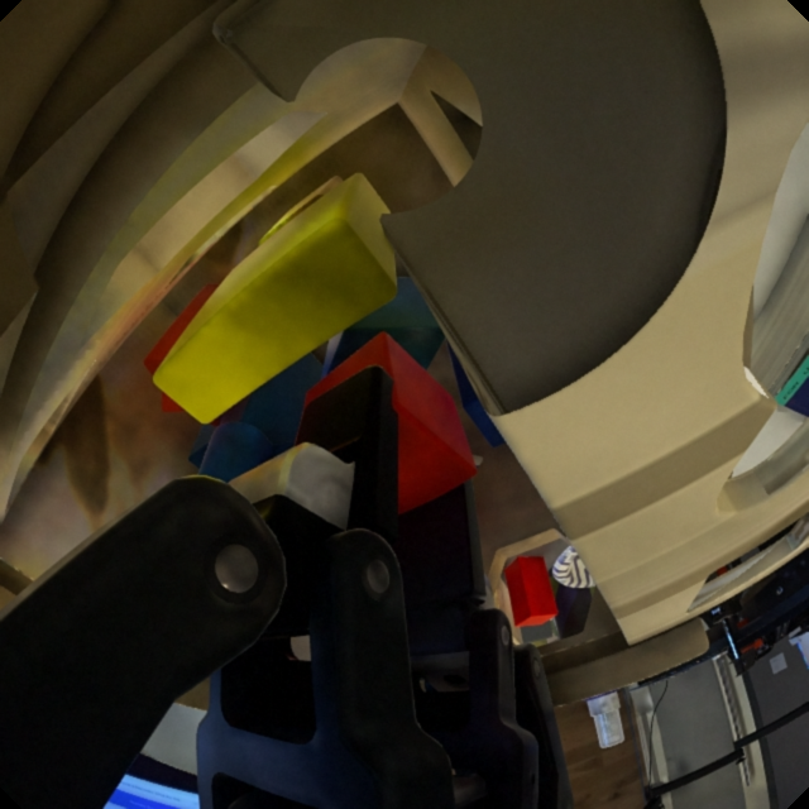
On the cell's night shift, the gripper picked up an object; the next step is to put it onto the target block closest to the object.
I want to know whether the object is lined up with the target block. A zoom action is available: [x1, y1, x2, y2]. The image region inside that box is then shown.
[290, 250, 550, 510]
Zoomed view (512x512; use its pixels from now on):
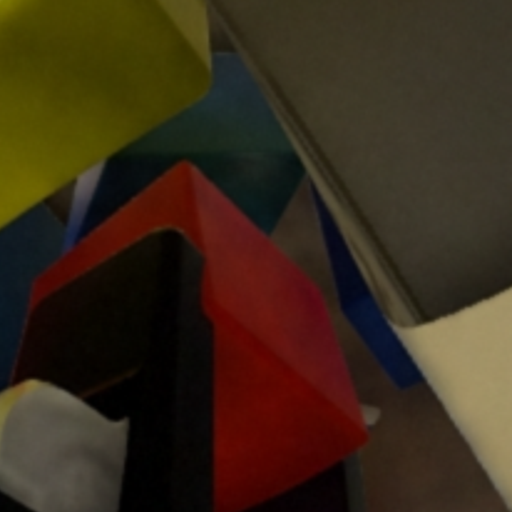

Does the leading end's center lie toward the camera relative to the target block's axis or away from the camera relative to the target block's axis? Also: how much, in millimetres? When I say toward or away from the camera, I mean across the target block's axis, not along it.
toward, 0.3 mm

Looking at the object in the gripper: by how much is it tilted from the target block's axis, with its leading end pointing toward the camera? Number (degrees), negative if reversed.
0

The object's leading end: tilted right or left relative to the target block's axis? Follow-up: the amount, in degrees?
right, 1°

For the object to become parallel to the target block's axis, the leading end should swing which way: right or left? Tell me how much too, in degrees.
left, 1°
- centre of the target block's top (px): (176, 232)
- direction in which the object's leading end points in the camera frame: [-0.04, -0.66, 0.75]
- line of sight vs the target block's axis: 36°

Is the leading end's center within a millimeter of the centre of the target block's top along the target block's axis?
no
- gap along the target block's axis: 12.9 mm
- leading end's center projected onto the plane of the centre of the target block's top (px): (176, 231)
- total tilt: 1°
